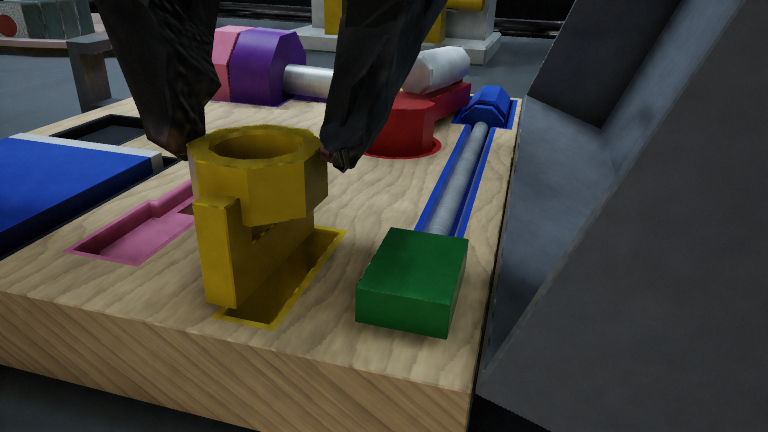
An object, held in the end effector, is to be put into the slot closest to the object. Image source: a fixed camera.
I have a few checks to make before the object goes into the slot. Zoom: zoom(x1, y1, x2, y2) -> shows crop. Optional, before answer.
zoom(130, 90, 410, 370)
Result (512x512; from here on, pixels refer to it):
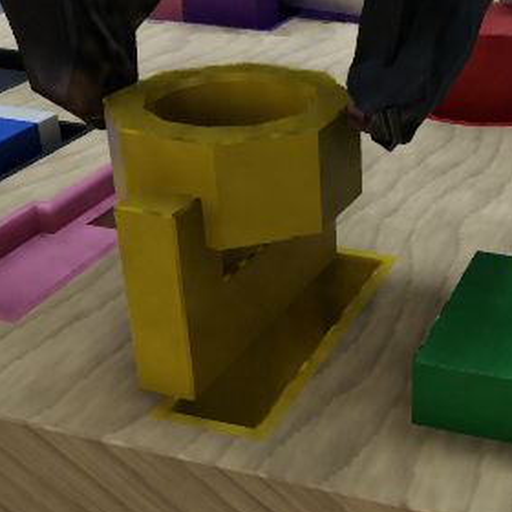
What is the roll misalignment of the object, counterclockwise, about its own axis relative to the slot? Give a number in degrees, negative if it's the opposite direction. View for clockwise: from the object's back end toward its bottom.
-3
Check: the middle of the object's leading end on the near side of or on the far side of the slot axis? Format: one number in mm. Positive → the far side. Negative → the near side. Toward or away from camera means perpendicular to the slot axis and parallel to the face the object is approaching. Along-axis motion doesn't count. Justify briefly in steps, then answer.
Bottom at [250, 315], slot at [291, 325]
Gap along the axis ≈ 0.7 mm
Pushed straight in, it lands at [250, 319]
Its miss has a component of 9.0 px to the far side
Scale that way ≈ 4.24 px/mm
Offset = 9.0 / 4.24 = 2.1 mm
Final answer: 2.1
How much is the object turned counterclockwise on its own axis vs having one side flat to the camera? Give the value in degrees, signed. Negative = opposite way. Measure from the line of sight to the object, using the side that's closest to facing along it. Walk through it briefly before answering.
Across its bottom, its midline runs from [225, 309] to [275, 320]
Square to the camera, that would run from [220, 317] to [278, 312]
So it's rolled about 32° clockwise
Final answer: -32
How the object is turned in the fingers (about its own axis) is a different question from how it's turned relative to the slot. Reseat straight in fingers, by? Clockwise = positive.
-9°
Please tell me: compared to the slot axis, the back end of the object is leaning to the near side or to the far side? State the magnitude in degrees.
0 degrees
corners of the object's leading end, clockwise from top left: [138, 389], [292, 247], [338, 256], [194, 403]
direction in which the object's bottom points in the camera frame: [-0.03, 0.90, 0.44]
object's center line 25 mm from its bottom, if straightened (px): [235, 123]
